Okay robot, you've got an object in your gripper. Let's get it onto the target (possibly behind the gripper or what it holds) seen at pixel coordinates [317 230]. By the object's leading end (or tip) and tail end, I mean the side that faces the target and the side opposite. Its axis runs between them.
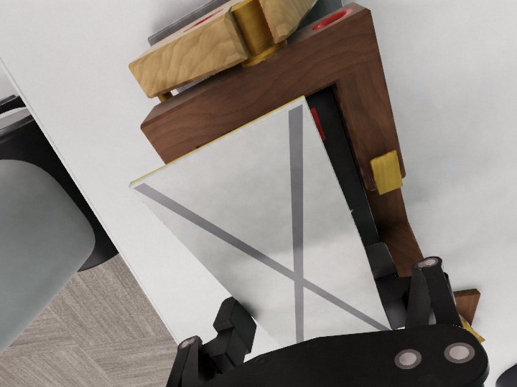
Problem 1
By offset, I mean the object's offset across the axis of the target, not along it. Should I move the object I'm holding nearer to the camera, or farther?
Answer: I should move it farther.
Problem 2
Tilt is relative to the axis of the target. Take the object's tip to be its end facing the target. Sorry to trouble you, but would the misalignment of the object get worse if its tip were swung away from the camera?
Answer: No
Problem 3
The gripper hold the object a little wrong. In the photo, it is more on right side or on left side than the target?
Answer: Left side
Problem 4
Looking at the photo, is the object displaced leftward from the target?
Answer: Yes
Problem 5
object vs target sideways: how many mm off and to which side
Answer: 11.7 mm, left
